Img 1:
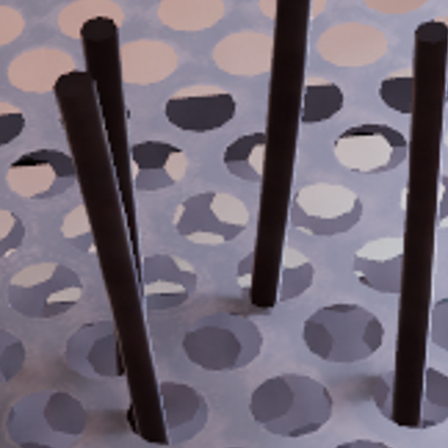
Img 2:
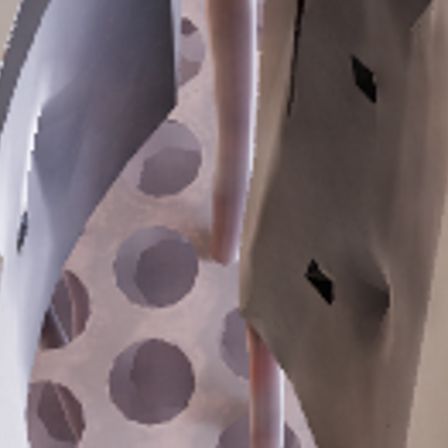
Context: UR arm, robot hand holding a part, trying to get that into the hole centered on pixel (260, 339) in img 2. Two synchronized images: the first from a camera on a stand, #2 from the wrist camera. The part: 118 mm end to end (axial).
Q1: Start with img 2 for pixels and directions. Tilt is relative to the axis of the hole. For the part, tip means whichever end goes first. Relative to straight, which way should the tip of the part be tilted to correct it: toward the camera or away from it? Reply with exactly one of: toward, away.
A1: toward

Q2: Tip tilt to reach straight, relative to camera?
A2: 3° toward the camera.

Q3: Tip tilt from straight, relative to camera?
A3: 3° away from the camera.

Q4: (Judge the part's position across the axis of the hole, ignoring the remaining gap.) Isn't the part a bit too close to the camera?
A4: No

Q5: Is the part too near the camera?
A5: No

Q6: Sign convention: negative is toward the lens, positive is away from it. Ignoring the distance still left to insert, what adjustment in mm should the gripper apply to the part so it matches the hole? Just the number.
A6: -8.2

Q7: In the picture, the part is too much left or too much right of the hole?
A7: Too much left

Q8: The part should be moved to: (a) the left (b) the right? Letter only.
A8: b
